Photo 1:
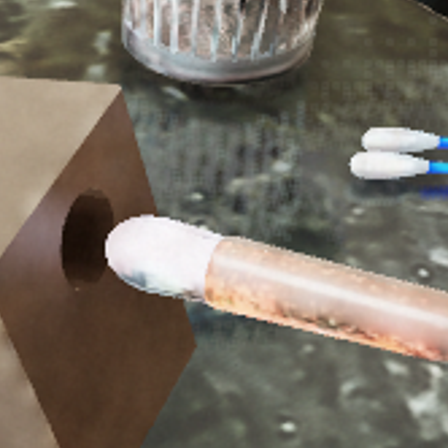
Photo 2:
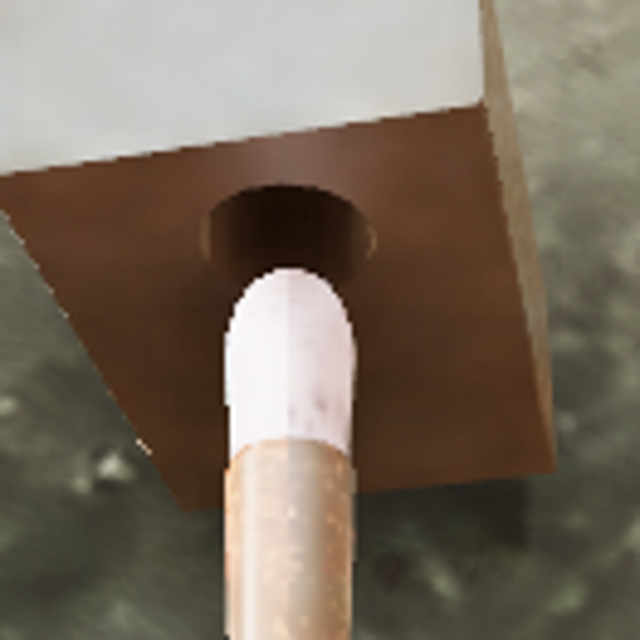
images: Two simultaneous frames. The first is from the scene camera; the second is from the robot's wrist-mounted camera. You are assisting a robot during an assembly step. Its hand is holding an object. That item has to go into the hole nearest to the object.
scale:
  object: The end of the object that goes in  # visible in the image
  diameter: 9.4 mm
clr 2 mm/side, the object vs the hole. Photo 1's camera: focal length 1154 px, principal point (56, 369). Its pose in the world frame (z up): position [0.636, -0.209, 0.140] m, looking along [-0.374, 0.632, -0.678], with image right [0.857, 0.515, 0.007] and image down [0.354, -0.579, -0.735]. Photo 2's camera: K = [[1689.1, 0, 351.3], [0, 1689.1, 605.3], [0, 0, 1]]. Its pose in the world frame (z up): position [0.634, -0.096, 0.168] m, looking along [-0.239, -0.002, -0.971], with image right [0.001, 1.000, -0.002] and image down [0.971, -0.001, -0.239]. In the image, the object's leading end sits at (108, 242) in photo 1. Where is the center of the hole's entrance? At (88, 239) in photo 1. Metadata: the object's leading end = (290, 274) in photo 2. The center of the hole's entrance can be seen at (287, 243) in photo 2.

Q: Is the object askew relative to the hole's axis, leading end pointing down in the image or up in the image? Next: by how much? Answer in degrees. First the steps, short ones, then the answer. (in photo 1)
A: Leading end at (108, 242)
30 mm back along its center line: (330, 298)
If it were straight, that would be at (329, 275)
The difference has a component of 22.7 px down in the image
At about 8.6 px/mm, that's 22.7 / 8.6 = 2.6 mm
Its tail end leans asin(2.6 / 30) = 5° that way, so its leading end points up in the image
Answer: Up, 5°
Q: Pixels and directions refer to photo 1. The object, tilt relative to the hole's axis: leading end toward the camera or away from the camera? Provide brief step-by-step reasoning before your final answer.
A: Leading end at (108, 242)
30 mm back along its center line: (330, 298)
If it were straight, that would be at (329, 275)
The difference has a component of 6.2 px away from the camera
At about 2.78 px/mm, that's 6.2 / 2.78 = 2.2 mm
Its tail end leans asin(2.2 / 30) = 4° that way, so its leading end points toward the camera
Answer: Toward
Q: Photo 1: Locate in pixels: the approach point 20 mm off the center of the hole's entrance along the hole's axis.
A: (227, 260)
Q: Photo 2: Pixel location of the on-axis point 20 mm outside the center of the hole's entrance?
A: (282, 468)
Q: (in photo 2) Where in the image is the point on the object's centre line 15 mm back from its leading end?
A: (290, 455)
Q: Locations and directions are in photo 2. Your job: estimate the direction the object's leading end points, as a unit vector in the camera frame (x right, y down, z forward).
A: [-0.01, -0.94, 0.34]
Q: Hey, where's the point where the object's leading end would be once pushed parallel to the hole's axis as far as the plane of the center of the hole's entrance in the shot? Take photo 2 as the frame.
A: (291, 244)
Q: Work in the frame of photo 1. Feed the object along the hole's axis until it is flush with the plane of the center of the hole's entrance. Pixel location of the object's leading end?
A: (89, 239)
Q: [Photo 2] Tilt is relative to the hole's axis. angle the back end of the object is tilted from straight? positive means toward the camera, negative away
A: -7°
